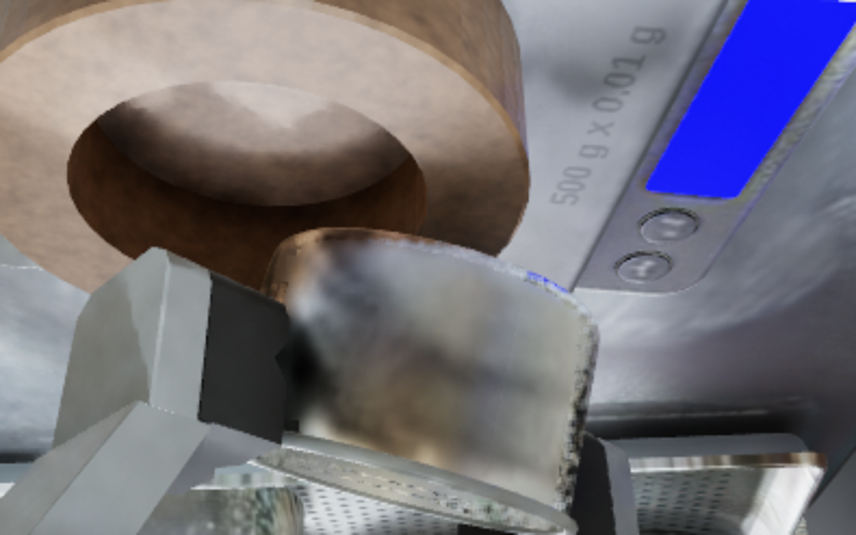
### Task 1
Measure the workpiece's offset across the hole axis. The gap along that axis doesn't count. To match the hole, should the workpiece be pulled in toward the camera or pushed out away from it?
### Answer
Pulled in
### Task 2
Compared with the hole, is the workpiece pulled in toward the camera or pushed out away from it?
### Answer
Pushed out
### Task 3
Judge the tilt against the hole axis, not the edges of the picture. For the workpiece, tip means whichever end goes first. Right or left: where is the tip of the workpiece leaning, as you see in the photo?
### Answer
right
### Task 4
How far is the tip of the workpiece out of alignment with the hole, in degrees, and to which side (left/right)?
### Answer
13 degrees, right
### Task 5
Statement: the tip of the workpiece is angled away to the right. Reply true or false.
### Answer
true
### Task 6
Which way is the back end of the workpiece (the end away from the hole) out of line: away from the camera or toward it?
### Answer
Away from the camera
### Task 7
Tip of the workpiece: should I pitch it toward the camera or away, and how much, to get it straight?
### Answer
Away, 16°
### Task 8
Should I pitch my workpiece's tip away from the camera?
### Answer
Yes.
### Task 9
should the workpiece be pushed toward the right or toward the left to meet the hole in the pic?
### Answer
toward the left
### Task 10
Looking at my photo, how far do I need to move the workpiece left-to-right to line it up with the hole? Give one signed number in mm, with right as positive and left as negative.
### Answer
-23 mm
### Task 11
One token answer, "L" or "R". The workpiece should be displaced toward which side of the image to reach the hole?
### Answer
L
